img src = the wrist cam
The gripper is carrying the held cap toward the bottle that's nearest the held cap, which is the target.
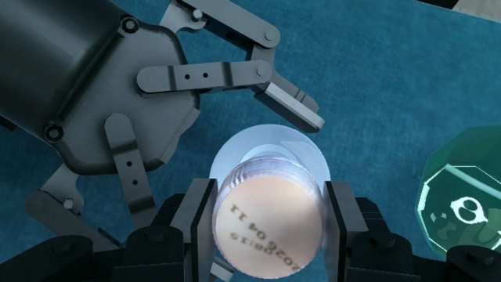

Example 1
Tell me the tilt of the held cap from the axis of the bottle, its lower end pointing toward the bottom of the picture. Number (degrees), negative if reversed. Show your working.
Lower end at (269, 207)
10 mm back along its center line: (269, 217)
If it were straight, that would be at (270, 204)
The difference has a component of 13.0 px toward the bottom of the picture
At about 3.46 px/mm, that's 13.0 / 3.46 = 3.8 mm
Its top leans asin(3.8 / 10) = 22° that way, so its lower end points toward the top of the picture
Final answer: -22
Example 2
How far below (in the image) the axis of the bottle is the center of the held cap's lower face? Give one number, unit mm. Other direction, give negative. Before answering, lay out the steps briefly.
Lower end at (269, 207), bottle at (269, 175)
Gap along the axis ≈ 38.4 mm
Pushed straight on, it lands at (268, 215)
Its miss has a component of 40.6 px toward the bottom of the picture
Scale that way ≈ 2.57 px/mm
Offset = 40.6 / 2.57 = 15.8 mm
Final answer: 15.8
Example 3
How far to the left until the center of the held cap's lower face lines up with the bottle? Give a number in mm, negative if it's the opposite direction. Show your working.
Lower end at (269, 207), bottle at (269, 175)
Gap along the axis ≈ 38.4 mm
Pushed straight on, it lands at (268, 215)
Its miss has a component of 1.3 px to the left
Scale that way ≈ 2.57 px/mm
Offset = 1.3 / 2.57 = 0.5 mm
Final answer: -0.5
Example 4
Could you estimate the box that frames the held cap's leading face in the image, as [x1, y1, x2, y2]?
[217, 155, 322, 257]
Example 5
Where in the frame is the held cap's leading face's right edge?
(323, 207)
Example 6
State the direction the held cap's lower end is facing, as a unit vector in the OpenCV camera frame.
[0.05, -0.16, 0.99]
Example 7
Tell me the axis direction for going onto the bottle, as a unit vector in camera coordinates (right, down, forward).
[0.03, 0.22, 0.98]
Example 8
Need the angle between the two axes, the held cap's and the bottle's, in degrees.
22°
